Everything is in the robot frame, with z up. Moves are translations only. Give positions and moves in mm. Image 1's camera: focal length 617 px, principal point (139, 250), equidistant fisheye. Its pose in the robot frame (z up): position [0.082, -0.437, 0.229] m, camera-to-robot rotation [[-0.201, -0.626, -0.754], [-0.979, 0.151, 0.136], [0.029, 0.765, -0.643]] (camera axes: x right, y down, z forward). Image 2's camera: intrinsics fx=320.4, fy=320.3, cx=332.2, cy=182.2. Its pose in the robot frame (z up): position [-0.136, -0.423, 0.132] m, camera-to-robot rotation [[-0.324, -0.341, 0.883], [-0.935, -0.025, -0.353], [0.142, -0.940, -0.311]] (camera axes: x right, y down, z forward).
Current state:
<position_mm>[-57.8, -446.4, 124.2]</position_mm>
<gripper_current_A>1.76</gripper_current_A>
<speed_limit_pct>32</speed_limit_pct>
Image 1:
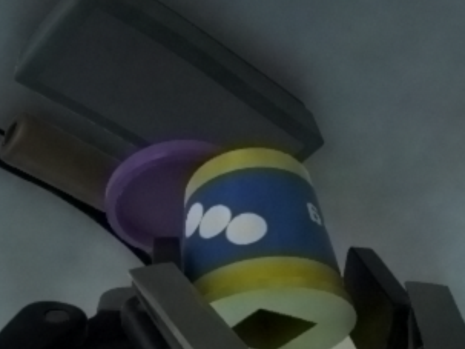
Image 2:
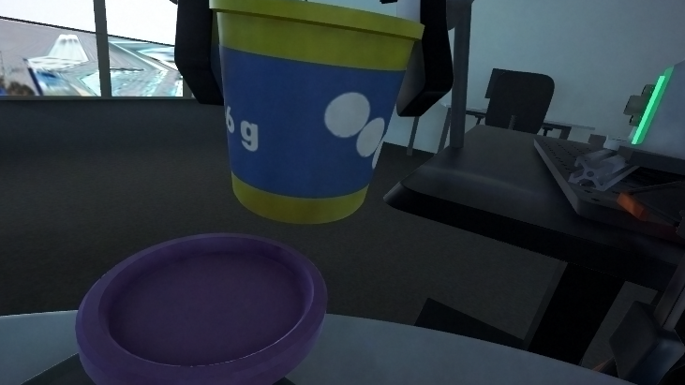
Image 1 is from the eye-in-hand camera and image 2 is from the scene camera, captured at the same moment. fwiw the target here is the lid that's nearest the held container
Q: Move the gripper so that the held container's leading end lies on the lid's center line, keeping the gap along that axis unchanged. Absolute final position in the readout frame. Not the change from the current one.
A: [-77.5, -423.8, 124.2]
